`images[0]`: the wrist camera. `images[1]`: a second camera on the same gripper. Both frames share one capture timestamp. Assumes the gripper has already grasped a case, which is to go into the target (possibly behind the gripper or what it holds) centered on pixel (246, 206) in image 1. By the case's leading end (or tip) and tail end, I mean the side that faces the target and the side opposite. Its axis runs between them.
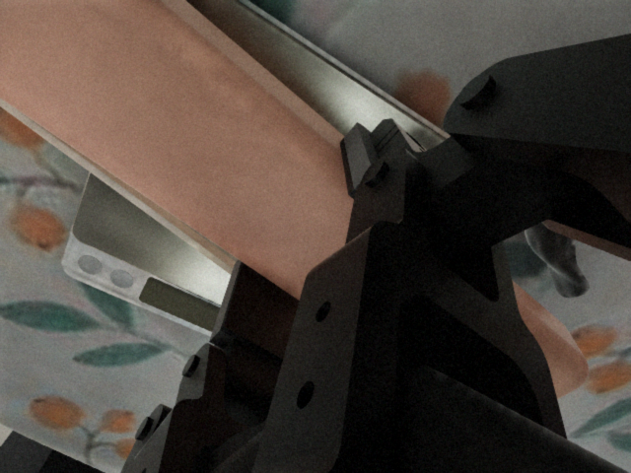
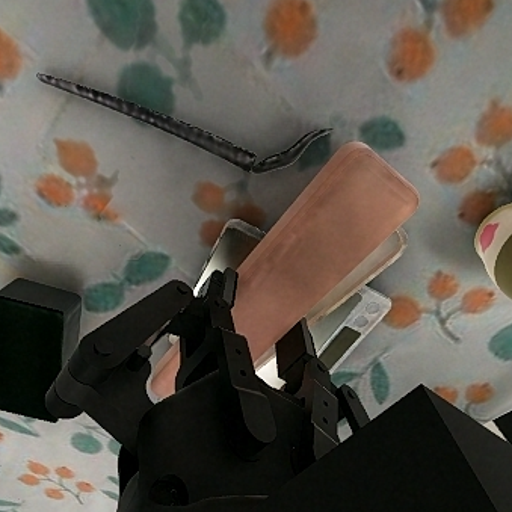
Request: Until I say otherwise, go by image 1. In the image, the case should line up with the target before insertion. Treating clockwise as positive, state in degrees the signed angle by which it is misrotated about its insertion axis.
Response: -5°
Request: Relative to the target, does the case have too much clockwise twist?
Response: No.
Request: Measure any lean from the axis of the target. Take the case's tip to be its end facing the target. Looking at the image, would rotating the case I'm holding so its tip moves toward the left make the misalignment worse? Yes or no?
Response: No
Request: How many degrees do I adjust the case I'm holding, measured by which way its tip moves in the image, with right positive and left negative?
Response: -2°
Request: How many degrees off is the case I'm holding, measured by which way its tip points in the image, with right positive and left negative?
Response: 2°
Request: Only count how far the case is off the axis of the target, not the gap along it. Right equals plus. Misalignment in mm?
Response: 25 mm
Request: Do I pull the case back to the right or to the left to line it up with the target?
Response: left
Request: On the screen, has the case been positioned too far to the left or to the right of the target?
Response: It has been positioned too far to the right.
